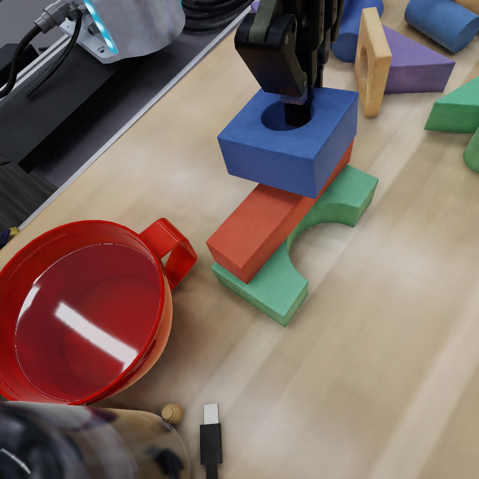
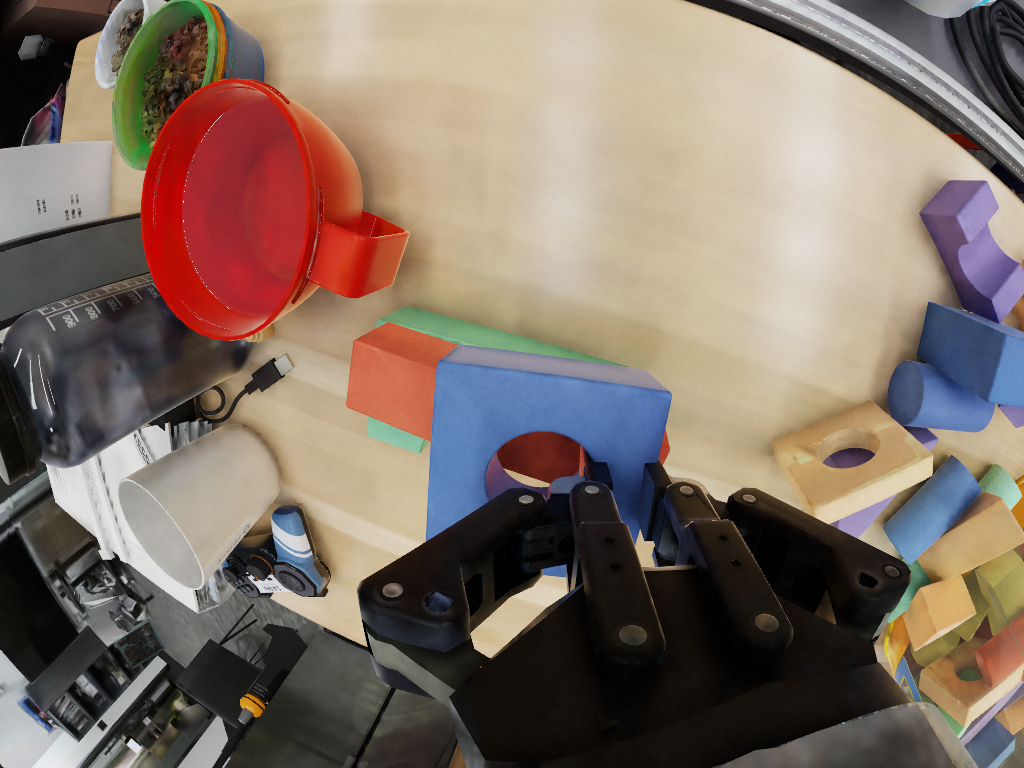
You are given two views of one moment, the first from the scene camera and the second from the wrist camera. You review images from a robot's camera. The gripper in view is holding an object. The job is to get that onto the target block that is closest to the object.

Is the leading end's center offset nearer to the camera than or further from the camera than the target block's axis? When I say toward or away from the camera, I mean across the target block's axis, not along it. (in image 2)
nearer
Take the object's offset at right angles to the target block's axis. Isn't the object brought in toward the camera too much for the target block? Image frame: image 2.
Yes
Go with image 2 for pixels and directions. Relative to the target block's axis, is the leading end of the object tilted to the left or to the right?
left
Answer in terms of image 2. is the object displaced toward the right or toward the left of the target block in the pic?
toward the right
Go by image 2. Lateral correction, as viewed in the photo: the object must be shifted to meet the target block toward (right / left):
Left
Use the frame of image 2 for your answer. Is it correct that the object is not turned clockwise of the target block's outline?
Yes
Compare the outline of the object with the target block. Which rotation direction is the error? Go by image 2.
Counterclockwise
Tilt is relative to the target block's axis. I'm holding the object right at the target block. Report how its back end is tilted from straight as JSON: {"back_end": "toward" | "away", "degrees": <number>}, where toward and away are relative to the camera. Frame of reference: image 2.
{"back_end": "toward", "degrees": 10}
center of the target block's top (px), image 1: (284, 184)
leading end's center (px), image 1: (292, 154)
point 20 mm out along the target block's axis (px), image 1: (283, 169)
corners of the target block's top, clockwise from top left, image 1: (318, 115), (356, 132), (242, 268), (204, 241)
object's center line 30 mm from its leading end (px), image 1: (288, 122)
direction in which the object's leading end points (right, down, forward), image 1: [0.20, 0.60, 0.77]
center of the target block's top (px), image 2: (495, 430)
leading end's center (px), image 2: (541, 445)
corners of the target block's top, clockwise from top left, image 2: (351, 340), (672, 449), (638, 514), (344, 409)
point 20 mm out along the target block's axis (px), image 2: (484, 453)
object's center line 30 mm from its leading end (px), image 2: (541, 477)
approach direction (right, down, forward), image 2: [0.21, -0.36, 0.91]
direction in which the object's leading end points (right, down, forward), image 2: [0.06, -0.24, 0.97]
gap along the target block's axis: 1.14 cm
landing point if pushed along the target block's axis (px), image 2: (545, 432)
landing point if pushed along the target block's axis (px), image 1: (292, 163)
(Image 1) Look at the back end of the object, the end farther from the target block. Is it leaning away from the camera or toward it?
Away
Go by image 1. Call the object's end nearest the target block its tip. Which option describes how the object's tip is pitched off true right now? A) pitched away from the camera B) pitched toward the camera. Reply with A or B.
B
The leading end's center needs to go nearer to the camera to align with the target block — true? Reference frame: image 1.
yes
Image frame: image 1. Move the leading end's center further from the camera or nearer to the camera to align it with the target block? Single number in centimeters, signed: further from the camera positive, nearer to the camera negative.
-2.05
